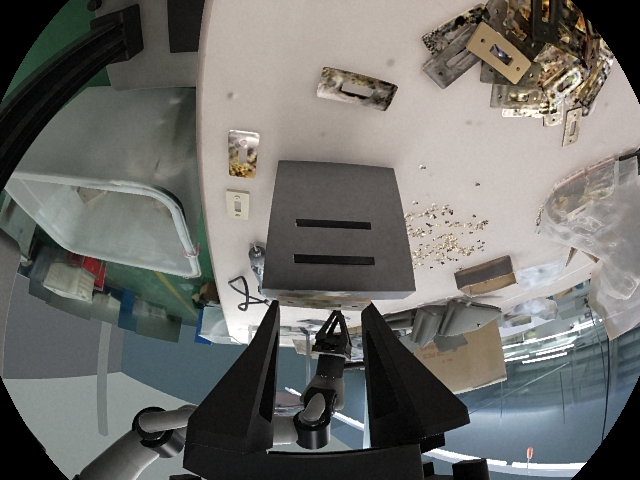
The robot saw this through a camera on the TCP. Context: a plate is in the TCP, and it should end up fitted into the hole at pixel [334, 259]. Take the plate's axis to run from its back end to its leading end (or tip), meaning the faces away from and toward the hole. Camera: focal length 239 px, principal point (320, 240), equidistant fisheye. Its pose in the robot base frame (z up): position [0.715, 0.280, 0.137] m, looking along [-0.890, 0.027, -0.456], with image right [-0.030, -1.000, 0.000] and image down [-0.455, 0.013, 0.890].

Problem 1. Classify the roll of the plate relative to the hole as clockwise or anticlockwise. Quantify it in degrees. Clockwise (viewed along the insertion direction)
Clockwise, 3.0°
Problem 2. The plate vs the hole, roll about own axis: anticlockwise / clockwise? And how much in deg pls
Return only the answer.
Clockwise, 3.0°
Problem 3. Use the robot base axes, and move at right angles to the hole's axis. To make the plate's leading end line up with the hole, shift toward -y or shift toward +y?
-y
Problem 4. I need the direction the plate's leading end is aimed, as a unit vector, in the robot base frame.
[-1.00, 0.08, 0.04]
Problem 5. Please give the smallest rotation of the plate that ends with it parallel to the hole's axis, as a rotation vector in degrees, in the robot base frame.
[0, -2, -1]
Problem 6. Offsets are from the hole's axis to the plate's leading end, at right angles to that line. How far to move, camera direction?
30.7 mm away from the camera.
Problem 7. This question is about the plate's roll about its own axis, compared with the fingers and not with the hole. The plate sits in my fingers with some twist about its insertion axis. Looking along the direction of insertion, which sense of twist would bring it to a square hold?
Counterclockwise
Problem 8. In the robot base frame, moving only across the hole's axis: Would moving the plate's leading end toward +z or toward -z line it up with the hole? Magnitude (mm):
-z, 29.6 mm
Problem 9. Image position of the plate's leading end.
(321, 307)
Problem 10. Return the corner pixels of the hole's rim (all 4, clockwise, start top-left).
(293, 254), (374, 256), (374, 265), (293, 262)
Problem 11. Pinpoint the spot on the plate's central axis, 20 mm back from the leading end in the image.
(324, 297)
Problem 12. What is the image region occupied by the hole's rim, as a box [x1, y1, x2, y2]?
[293, 254, 374, 265]
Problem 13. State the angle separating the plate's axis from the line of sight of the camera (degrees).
13.7°
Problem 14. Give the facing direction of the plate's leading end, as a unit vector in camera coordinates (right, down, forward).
[-0.05, 0.49, 0.87]
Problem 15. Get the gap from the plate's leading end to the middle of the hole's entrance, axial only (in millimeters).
2.5 mm
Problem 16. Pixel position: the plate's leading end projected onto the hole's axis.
(335, 258)
